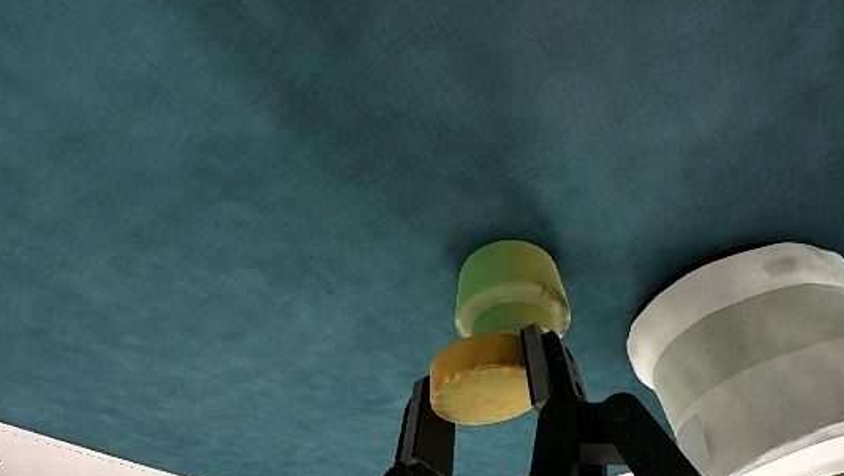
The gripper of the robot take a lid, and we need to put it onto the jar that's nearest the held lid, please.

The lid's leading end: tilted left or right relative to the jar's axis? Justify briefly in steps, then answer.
Leading end at [485, 366]
10 mm back along its center line: [489, 387]
If it were straight, that would be at [486, 387]
The difference has a component of 2.7 px right
At about 2.46 px/mm, that's 2.7 / 2.46 = 1.1 mm
Its tail end leans asin(1.1 / 10) = 6° that way, so its leading end points left
Answer: Left

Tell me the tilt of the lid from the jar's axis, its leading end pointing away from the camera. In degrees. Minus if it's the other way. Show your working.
Leading end at [485, 366]
10 mm back along its center line: [489, 387]
If it were straight, that would be at [486, 387]
The difference has a component of 0.7 px away from the camera
At about 1.33 px/mm, that's 0.7 / 1.33 = 0.5 mm
Its tail end leans asin(0.5 / 10) = 3° that way, so its leading end points towards the camera
Answer: -3

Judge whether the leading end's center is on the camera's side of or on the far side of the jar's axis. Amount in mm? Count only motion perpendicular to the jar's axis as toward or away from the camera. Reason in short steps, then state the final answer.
Leading end at [485, 366], jar at [516, 353]
Gap along the axis ≈ 11.4 mm
Pushed straight on, it lands at [485, 344]
Its miss has a component of 10.9 px towards the camera
Scale that way ≈ 1.33 px/mm
Offset = 10.9 / 1.33 = 8.2 mm
Answer: Camera's side, 8.2 mm

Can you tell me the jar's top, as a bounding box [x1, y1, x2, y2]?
[471, 323, 560, 378]

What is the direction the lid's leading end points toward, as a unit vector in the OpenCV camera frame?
[-0.16, -0.68, 0.71]

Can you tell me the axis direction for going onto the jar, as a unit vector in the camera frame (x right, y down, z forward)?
[-0.05, -0.65, 0.75]

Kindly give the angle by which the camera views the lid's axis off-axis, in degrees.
59°
